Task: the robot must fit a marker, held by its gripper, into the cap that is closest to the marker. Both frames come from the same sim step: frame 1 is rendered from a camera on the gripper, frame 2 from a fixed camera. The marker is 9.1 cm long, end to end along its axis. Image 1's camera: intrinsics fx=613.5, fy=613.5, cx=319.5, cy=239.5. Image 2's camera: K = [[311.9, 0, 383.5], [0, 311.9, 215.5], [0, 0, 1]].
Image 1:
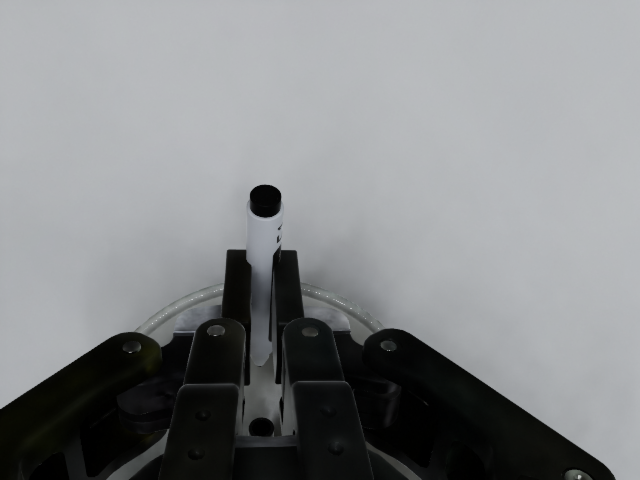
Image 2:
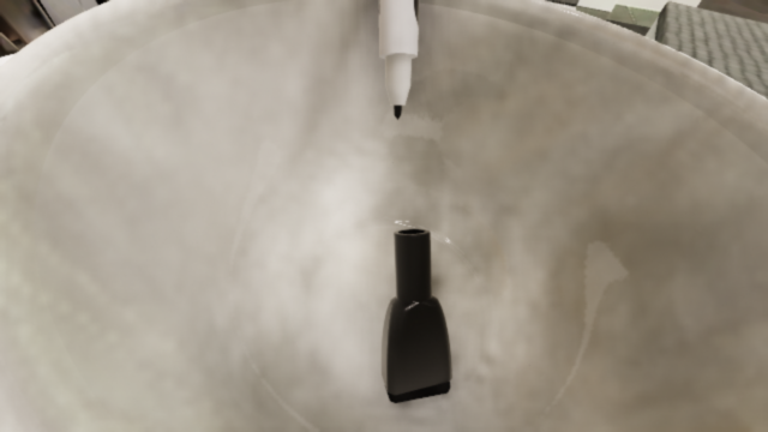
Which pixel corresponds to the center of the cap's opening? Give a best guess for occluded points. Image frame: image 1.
(261, 427)
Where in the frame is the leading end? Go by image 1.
(259, 366)
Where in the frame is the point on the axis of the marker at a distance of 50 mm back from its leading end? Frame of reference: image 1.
(262, 288)
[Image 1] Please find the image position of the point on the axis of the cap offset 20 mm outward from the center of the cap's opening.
(262, 396)
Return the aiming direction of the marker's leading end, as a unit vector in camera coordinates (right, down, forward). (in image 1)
[-0.09, 0.64, 0.76]
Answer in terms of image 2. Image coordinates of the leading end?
(397, 120)
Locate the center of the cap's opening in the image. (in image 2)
(411, 231)
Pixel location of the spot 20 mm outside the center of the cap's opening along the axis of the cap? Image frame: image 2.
(409, 157)
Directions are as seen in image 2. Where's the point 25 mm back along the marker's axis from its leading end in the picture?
(398, 17)
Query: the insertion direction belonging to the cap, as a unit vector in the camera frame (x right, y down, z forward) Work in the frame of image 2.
[0.04, 0.99, 0.11]
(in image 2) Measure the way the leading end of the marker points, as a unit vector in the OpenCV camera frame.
[0.00, 0.95, 0.31]
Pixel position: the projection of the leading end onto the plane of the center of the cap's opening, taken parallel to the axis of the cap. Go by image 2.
(401, 229)
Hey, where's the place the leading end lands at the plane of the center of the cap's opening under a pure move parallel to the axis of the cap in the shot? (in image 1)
(257, 417)
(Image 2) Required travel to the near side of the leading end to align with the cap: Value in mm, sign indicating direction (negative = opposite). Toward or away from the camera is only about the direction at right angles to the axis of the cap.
5
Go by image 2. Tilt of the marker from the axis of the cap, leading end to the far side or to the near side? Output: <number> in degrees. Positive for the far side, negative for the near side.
11
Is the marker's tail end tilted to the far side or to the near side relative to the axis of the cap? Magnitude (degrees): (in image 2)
near side, 11°
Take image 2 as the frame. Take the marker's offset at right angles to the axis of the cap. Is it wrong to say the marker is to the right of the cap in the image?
Yes
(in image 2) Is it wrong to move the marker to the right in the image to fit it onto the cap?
No
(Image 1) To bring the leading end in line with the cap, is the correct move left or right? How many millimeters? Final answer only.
right, 2 mm
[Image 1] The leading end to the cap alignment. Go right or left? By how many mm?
right, 2 mm
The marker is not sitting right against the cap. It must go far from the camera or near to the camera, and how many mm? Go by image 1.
Near to the camera, by 5 mm.
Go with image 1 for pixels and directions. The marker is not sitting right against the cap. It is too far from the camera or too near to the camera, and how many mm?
Too far from the camera, by 5 mm.
